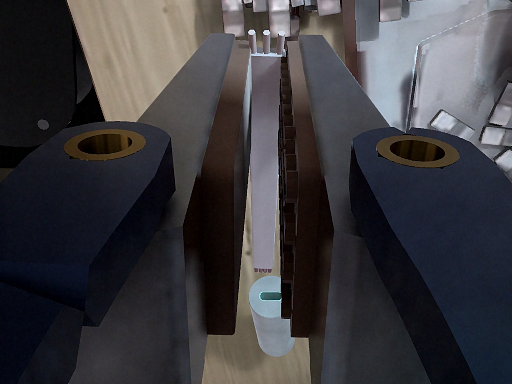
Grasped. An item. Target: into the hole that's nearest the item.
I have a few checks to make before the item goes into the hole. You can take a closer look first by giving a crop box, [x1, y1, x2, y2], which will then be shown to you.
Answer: [200, 220, 300, 320]
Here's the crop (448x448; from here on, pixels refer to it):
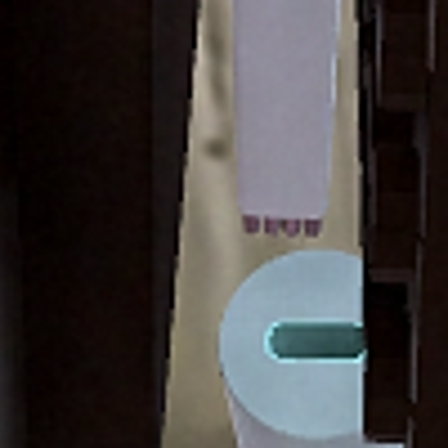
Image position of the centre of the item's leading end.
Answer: x=282, y=228
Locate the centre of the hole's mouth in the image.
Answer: x=317, y=341
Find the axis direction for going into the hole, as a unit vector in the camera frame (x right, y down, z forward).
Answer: [0.07, 0.51, 0.86]
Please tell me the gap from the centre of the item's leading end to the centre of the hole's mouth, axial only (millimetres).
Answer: 18.0 mm
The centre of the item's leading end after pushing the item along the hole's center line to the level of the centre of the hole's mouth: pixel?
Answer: x=295, y=314
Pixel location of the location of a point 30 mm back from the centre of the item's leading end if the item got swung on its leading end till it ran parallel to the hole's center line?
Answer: x=254, y=46
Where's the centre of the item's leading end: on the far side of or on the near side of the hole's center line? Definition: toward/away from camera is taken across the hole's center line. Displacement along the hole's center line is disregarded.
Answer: far side
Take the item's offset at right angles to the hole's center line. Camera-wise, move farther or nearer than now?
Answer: Nearer
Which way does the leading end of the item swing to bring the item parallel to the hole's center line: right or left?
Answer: right
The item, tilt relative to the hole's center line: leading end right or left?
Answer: left
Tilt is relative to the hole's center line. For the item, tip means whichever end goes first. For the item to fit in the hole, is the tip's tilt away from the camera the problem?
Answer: Yes
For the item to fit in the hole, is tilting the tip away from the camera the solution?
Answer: No
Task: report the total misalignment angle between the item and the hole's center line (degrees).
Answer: 5°
